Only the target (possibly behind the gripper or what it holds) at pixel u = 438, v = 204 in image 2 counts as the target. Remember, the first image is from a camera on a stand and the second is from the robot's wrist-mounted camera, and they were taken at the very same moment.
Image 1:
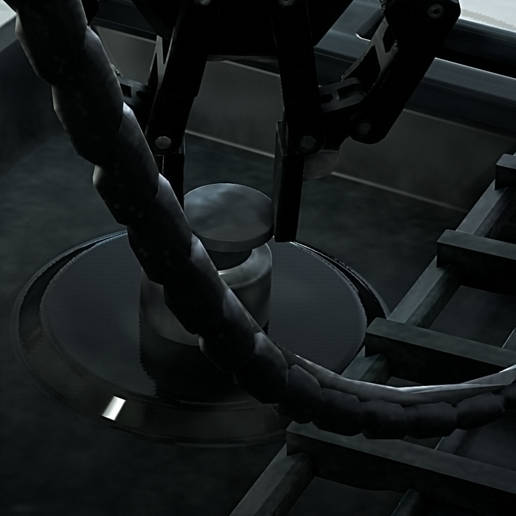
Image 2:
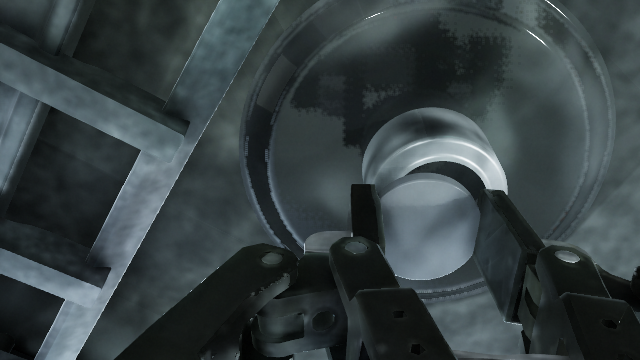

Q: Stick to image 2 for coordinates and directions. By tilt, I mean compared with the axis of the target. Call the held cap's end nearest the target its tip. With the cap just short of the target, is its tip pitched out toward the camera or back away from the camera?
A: Back away from the camera
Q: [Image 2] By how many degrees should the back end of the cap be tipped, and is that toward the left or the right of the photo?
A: 2°, toward the left.
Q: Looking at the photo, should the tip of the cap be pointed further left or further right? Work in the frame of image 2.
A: It should be pointed further right.
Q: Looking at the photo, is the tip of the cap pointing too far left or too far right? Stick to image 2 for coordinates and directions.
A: It's pointing too far left.
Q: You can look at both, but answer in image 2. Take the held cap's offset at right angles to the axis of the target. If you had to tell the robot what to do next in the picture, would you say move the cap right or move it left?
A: I'd say move it right.
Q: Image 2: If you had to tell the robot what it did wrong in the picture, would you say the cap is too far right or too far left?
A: I'd say it's too far left.
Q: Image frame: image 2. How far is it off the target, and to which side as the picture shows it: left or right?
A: 6.6 mm to the left
